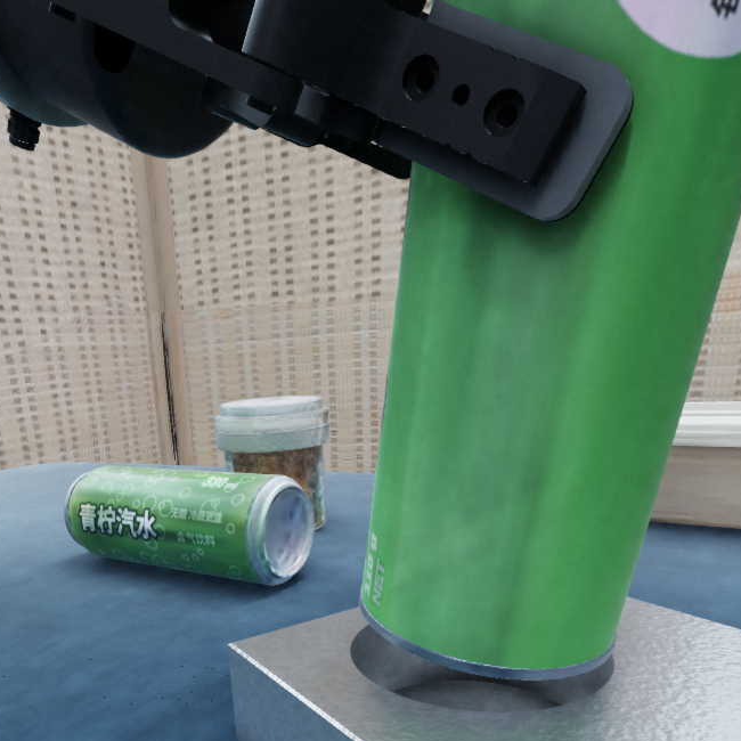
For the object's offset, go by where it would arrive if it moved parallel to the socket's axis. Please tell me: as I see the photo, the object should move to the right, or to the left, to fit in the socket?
To the left
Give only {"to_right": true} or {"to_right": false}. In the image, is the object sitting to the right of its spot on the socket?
{"to_right": true}
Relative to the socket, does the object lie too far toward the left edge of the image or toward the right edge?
It lies too far toward the right edge.
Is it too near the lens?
No
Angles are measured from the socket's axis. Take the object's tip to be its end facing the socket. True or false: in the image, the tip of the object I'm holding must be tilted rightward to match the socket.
True
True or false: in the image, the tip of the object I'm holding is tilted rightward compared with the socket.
False
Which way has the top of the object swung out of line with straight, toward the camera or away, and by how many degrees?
Toward the camera, 4°
